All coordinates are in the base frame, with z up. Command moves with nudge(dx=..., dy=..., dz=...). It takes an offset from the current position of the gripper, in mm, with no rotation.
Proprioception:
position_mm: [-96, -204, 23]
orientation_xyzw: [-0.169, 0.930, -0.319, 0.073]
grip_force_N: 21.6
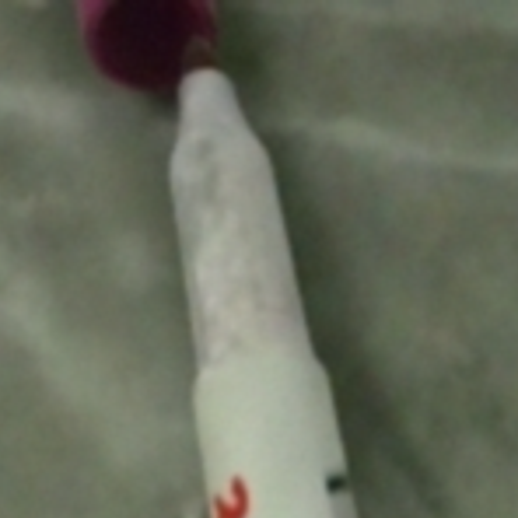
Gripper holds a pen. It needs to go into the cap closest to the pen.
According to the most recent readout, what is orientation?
[-0.169, 0.930, -0.319, 0.073]
